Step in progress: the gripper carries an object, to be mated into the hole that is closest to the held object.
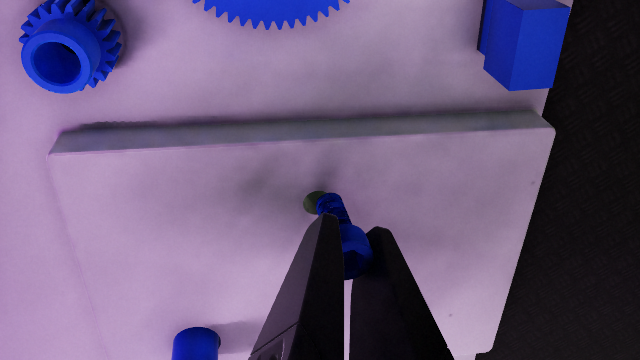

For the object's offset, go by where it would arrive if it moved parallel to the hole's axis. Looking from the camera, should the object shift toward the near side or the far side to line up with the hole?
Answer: Far side
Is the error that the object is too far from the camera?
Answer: No
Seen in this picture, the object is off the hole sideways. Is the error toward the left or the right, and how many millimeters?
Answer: Toward the right, 3 mm
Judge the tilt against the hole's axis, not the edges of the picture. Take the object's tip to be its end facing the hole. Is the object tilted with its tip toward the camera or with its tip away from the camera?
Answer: It's tilted 2° with its tip away from the camera.
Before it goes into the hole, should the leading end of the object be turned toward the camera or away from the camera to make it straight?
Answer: toward
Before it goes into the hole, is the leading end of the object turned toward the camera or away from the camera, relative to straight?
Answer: away
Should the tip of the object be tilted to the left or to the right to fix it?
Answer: The tip should be tilted to the right.
